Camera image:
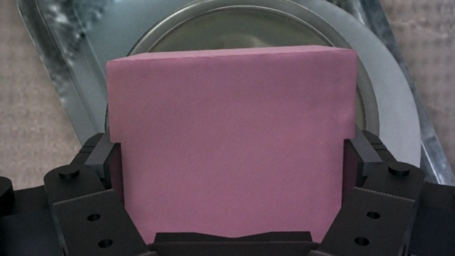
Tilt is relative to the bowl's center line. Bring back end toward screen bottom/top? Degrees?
Toward screen top, 9°
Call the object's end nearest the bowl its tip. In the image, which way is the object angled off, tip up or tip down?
Tip up
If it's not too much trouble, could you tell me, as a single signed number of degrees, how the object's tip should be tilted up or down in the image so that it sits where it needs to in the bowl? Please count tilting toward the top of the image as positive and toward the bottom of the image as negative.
-9°
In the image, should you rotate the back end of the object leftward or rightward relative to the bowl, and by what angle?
Rightward, 4°
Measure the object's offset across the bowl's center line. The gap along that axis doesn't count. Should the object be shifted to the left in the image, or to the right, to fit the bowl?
It should be shifted to the right.
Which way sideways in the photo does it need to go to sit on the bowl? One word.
right
